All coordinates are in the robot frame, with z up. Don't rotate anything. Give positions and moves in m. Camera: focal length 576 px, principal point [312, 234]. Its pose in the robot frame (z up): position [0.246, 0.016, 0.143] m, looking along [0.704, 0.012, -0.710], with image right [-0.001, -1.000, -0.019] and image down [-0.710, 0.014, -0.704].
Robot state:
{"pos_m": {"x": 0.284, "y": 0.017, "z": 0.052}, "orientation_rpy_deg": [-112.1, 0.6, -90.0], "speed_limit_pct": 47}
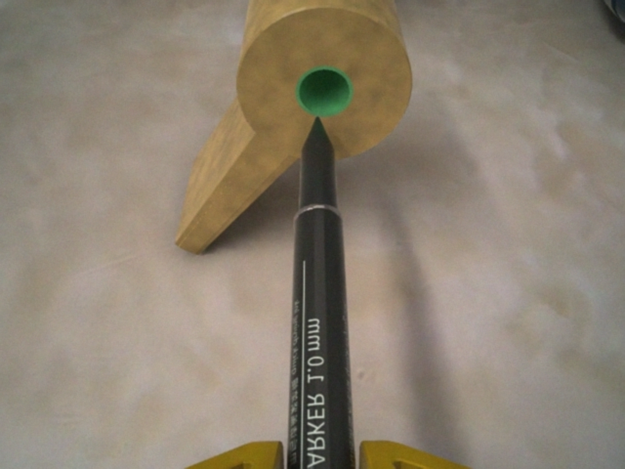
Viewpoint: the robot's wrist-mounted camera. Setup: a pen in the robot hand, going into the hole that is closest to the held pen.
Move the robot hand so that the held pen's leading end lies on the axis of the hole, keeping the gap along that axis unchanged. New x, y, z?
{"x": 0.284, "y": 0.015, "z": 0.058}
